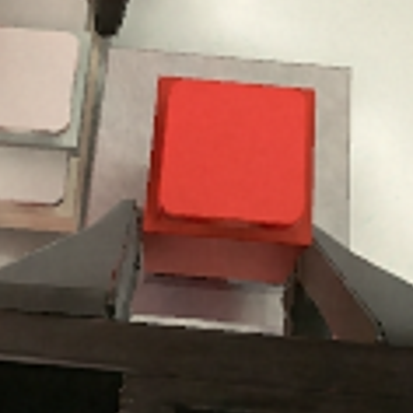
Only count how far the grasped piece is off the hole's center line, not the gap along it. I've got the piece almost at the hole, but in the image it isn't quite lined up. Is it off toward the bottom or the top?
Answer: bottom
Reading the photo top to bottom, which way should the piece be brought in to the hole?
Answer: Toward the top
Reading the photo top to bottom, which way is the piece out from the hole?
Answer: Toward the bottom
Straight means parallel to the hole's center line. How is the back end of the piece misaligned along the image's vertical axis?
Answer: Tilted up
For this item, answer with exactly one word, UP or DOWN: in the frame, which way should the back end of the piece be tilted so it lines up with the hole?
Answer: DOWN
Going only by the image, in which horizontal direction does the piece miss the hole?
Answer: Leftward
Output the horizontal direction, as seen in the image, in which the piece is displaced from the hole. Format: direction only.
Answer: left
